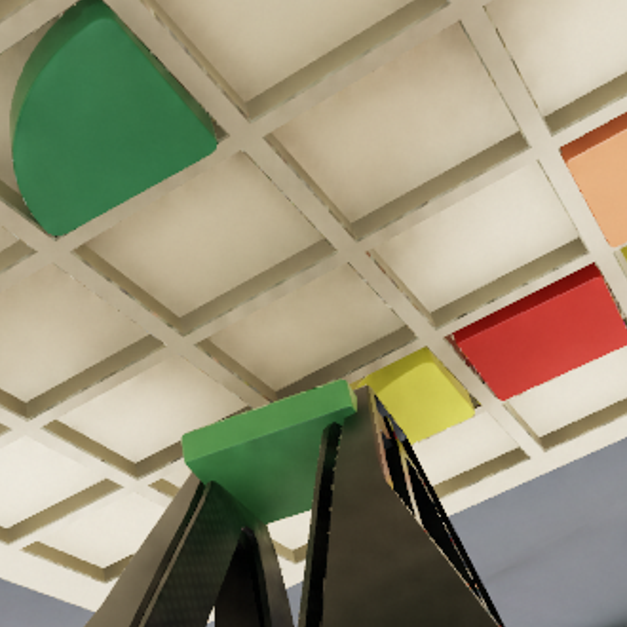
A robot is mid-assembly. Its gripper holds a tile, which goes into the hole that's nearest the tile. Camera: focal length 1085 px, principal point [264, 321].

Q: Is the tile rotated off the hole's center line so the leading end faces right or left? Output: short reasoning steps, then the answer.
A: Leading end at [289, 444]
10 mm back along its center line: [302, 504]
If it were straight, that would be at [305, 504]
The difference has a component of 3.4 px left
At about 6.97 px/mm, that's 3.4 / 6.97 = 0.5 mm
Its rear end leans asin(0.5 / 10) = 3° that way, so its leading end points right
=> right
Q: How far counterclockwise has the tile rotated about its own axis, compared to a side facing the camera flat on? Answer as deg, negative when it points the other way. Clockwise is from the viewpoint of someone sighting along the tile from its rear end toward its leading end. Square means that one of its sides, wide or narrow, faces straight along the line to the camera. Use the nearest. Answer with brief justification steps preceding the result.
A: Across its leading end, its midline runs from [212, 471] to [369, 417]
Square to the camera, that would run from [207, 462] to [372, 427]
So it's rolled about 13° counterclockwise
=> 13
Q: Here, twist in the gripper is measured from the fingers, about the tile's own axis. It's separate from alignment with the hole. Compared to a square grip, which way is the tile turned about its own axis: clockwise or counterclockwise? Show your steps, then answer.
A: Across its leading end, its midline runs from [212, 471] to [369, 417]
Square in the fingers, that would run from [218, 476] to [364, 411]
So it's rolled about 9° clockwise
=> clockwise
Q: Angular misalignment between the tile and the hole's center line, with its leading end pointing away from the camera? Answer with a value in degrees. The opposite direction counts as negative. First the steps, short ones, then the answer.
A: If it were straight, the tile would be seen about 61° from end-on
It's seen about 59° from end-on
Its rear end leans 61 - 59 = 2° toward the camera, so its leading end points away from the camera
=> 2
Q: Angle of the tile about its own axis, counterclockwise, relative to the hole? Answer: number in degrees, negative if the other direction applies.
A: -10
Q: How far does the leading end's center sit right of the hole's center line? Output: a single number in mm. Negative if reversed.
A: -7.4
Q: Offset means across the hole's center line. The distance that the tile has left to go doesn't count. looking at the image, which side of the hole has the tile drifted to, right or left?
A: left
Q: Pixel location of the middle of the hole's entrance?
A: [310, 341]
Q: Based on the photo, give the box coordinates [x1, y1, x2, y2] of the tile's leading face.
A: [178, 375, 391, 504]
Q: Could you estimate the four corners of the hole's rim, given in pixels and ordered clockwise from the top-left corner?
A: [194, 344], [347, 262], [418, 338], [279, 408]
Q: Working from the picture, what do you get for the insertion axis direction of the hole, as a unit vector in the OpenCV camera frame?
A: [-0.22, -0.79, 0.58]
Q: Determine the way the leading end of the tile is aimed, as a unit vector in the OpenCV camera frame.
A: [-0.16, -0.78, 0.61]
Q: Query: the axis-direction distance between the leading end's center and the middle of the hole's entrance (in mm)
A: 15.7 mm
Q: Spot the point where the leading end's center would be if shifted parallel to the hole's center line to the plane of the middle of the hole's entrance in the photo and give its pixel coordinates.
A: [266, 359]
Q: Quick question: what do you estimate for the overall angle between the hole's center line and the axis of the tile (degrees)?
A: 4°
